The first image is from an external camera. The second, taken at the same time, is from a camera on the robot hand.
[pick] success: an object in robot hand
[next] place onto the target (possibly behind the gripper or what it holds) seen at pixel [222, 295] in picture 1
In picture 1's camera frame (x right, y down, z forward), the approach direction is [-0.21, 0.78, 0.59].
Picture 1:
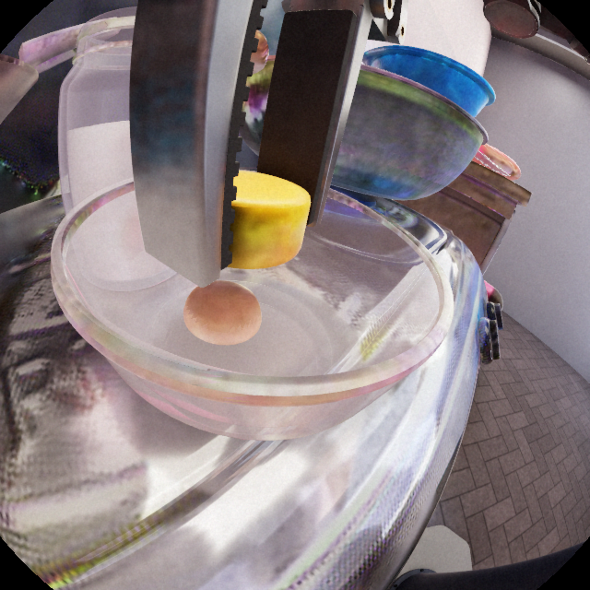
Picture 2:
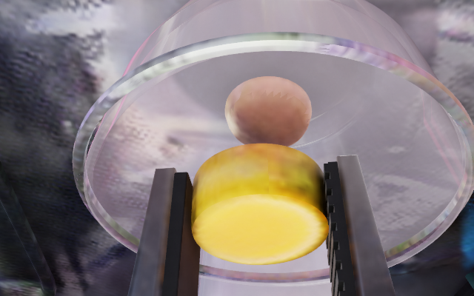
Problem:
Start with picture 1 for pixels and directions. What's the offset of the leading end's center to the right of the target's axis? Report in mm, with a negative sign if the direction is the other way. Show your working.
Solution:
Leading end at x=241, y=236, target at x=222, y=295
Gap along the axis ≈ 19.2 mm
Pushed straight on, it lands at x=234, y=295
Its miss has a component of 12.0 px right
Scale that way ≈ 3.34 px/mm
Offset = 12.0 / 3.34 = 3.6 mm
Final answer: 3.6
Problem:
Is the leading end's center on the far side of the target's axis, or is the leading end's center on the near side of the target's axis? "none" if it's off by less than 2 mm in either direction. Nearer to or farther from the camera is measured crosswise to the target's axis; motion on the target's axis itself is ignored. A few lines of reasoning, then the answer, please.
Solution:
Picture 1: leading end at x=241, y=236, target at x=222, y=295
Picture 2: leading end at x=258, y=183, target at x=269, y=131
Let g be the gap along the axis, d the offset away from picture 1's camera, and s the offset to the right in picture 1
s ≈ 3.6 mm
In picture 1 it looks 15.2 mm out along the axis: 0.78 g + 0.62 d - 0.02 s = 15.2
In picture 2 it looks -2.8 mm across the axis (right is positive): -0.73 d - 0.69 s = -2.8
Solving: g = 19.2 mm, d = 0.4 mm
Final answer: none
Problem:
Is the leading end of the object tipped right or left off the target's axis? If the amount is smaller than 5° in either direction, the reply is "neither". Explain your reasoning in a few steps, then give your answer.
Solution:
Leading end at x=241, y=236
10 mm back along its center line: x=246, y=200
If it were straight, that would be at x=246, y=200
The difference has a component of 0.3 px right
At about 4.12 px/mm, that's 0.3 / 4.12 = 0.1 mm
Its tail end leans asin(0.1 / 10) = 1° that way, so its leading end points left
Final answer: neither
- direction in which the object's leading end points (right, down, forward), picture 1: [-0.22, 0.78, 0.59]
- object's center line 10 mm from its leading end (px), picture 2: x=258, y=218
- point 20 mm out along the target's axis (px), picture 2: x=270, y=191
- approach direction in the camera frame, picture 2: [0.03, -0.76, 0.65]
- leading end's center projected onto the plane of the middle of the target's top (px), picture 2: x=258, y=126
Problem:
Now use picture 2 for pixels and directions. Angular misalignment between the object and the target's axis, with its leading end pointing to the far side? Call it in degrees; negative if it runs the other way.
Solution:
0
